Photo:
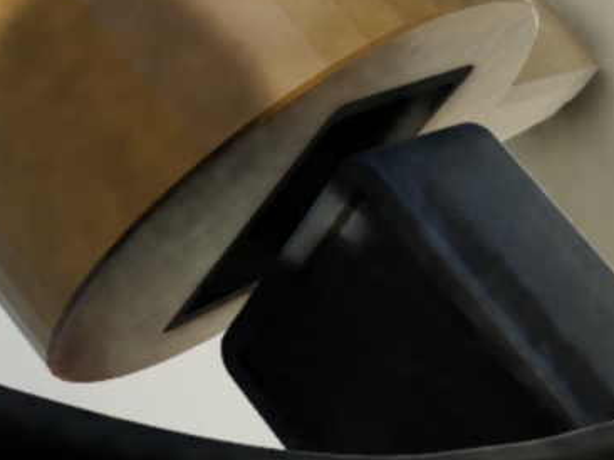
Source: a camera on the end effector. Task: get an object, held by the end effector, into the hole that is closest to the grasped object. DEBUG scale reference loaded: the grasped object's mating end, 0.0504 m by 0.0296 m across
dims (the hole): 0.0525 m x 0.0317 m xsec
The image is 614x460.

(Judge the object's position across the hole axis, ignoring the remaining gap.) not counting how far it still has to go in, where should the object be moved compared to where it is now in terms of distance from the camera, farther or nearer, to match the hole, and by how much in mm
farther, 8.3 mm
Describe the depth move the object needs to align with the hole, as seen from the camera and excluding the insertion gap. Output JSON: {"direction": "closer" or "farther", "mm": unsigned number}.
{"direction": "farther", "mm": 8.3}
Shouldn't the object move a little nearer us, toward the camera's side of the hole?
No
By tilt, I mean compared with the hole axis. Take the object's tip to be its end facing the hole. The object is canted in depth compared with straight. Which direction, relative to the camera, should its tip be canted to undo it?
Toward the camera
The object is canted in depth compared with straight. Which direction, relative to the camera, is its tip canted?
Away from the camera
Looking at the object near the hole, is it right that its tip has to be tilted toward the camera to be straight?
Yes
